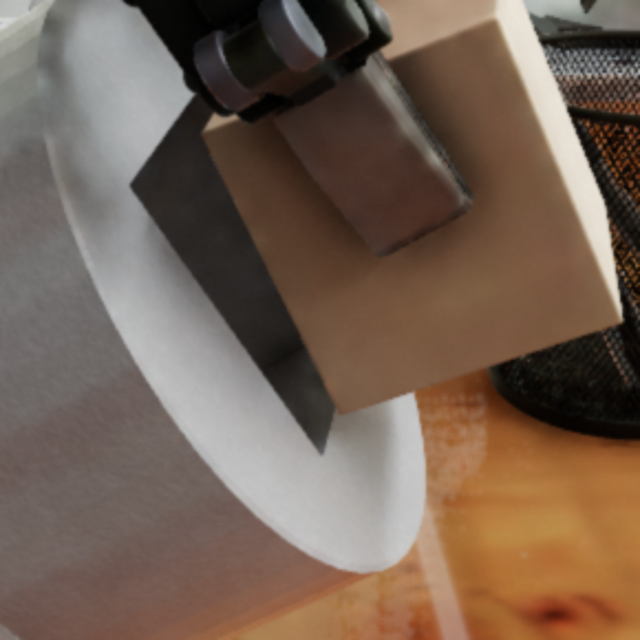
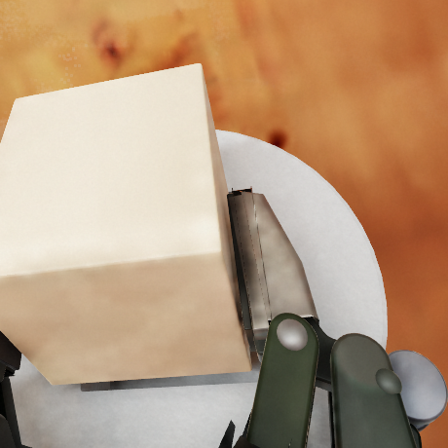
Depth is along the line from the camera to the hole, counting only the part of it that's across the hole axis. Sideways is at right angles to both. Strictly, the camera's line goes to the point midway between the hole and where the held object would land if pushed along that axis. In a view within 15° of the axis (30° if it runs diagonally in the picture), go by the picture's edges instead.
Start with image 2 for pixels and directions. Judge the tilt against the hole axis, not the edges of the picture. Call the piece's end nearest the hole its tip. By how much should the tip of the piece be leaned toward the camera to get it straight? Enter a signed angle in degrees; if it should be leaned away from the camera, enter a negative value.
-8°
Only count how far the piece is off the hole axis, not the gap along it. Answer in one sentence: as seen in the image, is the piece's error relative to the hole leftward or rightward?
Its error is leftward.
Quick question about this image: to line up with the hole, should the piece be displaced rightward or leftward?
It should be displaced rightward.
